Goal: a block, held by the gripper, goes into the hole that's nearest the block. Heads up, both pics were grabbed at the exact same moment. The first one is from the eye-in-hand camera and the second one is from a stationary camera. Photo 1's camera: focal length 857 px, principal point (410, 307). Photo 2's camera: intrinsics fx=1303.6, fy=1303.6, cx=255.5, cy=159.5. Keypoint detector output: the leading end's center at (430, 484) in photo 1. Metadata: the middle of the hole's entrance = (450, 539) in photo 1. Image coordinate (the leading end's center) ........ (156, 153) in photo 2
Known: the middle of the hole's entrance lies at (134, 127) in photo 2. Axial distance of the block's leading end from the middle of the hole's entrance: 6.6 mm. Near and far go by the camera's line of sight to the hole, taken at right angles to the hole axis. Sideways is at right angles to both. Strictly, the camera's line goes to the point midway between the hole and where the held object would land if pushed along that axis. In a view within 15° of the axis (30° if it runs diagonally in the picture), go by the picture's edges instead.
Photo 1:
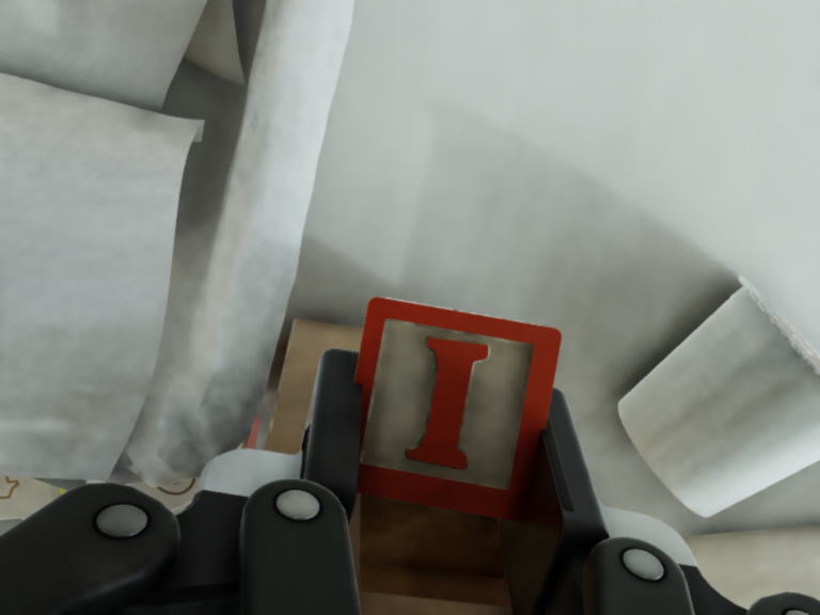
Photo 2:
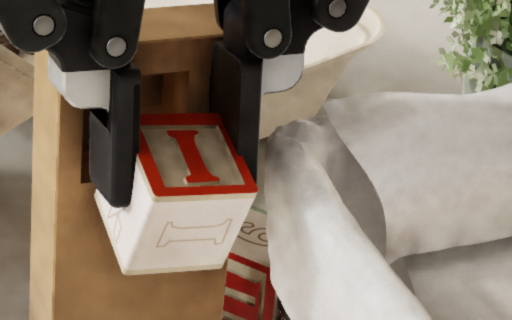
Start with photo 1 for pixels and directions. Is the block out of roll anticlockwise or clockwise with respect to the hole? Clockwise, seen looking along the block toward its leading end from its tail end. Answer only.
Clockwise
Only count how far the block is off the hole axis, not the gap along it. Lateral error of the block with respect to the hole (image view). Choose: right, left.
Left
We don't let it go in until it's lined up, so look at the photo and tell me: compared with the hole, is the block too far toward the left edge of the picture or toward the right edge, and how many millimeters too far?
Toward the left edge, 5 mm
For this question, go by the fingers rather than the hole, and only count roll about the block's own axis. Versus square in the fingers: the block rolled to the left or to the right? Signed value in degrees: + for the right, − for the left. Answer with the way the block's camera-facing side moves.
-7
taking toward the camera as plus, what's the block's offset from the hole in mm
-4 mm
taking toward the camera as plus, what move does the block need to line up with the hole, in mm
+4 mm
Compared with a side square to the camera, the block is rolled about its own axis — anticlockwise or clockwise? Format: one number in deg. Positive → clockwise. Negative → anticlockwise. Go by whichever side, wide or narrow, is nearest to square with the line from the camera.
-3
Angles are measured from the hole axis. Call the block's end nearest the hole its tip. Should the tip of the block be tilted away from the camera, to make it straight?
Yes
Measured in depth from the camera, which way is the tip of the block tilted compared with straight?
Toward the camera
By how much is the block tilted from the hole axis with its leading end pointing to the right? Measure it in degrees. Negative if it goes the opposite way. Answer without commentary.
2
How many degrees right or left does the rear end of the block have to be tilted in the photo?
2° right.
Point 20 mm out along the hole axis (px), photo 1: (474, 432)
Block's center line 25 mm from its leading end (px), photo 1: (456, 337)
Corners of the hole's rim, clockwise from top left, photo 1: (360, 478), (522, 499), (558, 612), (359, 590)
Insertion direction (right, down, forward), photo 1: [-0.17, 0.93, 0.32]
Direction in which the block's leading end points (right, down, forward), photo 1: [-0.17, 0.98, 0.01]
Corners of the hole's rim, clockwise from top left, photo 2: (84, 80), (189, 70), (181, 170), (80, 183)
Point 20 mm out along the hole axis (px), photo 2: (161, 160)
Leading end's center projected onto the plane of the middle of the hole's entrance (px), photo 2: (148, 142)
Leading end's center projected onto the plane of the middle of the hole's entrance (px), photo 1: (423, 518)
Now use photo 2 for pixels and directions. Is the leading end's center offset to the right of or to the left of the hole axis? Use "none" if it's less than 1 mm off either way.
none
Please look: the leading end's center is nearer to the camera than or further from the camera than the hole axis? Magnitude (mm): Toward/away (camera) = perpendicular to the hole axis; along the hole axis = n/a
Further, 7 mm
